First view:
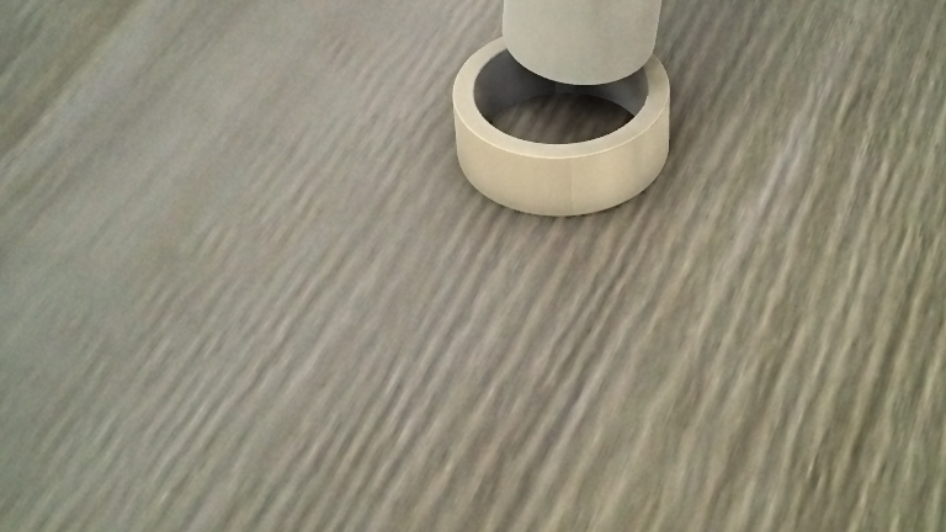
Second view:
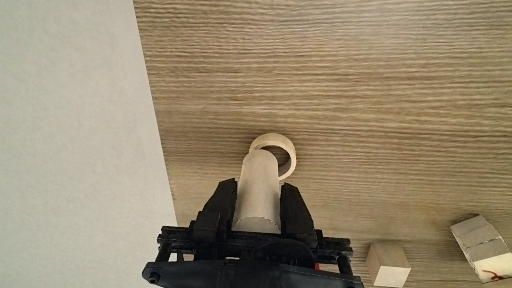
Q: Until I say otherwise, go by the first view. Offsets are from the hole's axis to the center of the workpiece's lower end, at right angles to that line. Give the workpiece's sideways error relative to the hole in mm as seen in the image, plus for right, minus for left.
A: +4 mm

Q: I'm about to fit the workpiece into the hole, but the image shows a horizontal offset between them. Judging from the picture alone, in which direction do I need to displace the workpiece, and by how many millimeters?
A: Left, 4 mm.

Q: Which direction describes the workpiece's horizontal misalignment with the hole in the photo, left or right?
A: Right

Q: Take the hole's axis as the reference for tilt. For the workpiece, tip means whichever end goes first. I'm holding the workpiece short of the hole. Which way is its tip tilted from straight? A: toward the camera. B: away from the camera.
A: B

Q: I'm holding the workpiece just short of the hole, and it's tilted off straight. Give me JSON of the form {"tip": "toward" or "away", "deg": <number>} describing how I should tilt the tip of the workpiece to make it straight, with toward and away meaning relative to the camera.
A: {"tip": "toward", "deg": 4}

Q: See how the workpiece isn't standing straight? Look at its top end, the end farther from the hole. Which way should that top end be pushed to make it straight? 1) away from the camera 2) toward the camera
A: 1

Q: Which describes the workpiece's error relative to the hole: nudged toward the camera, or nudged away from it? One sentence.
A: It's nudged away from the camera.

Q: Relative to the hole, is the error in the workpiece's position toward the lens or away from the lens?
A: Away from the lens

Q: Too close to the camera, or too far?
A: Too far.

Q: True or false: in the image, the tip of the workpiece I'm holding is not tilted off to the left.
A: False

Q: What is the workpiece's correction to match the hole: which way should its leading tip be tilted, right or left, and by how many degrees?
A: Right, 6 degrees

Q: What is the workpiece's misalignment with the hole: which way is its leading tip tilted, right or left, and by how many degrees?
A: Left, 6 degrees
